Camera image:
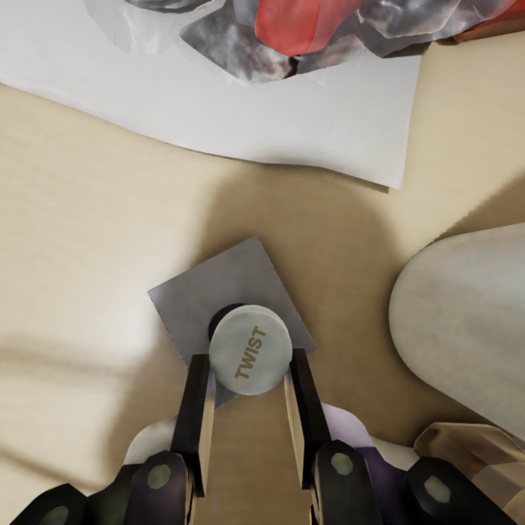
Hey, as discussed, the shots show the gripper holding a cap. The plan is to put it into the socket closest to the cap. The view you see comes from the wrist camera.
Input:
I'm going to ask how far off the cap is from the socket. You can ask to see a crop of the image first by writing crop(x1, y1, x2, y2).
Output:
crop(150, 270, 310, 430)
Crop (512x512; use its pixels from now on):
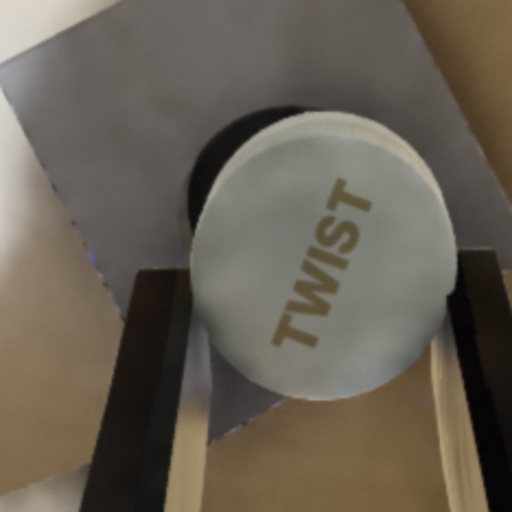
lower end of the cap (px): x=325, y=228
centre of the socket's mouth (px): x=288, y=213
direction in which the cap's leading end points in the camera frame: [-0.03, 0.09, 1.00]
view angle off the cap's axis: 11°
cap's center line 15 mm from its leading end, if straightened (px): x=330, y=258
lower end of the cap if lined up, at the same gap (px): x=288, y=239
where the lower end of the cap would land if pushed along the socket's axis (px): x=320, y=204

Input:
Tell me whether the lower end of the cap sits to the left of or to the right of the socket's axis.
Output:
right

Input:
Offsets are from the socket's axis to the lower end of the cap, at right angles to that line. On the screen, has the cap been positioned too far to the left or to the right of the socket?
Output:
It has been positioned too far to the right.

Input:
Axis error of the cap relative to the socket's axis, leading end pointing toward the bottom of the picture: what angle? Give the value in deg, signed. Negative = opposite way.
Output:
1

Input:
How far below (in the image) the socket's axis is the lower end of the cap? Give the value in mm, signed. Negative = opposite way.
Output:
-1.3

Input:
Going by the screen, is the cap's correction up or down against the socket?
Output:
The correction is down on the screen.

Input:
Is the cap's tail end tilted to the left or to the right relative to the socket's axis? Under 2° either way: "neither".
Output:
left

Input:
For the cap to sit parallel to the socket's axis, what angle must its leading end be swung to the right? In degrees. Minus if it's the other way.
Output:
-3
